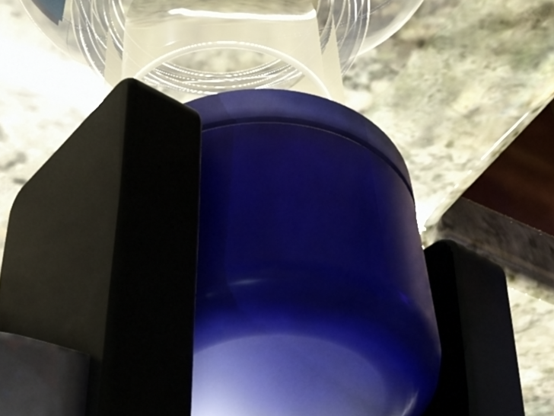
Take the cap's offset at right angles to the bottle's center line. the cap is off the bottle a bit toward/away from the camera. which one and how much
away, 2 mm

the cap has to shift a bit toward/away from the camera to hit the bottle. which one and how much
toward, 2 mm

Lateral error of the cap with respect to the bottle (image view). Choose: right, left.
Right
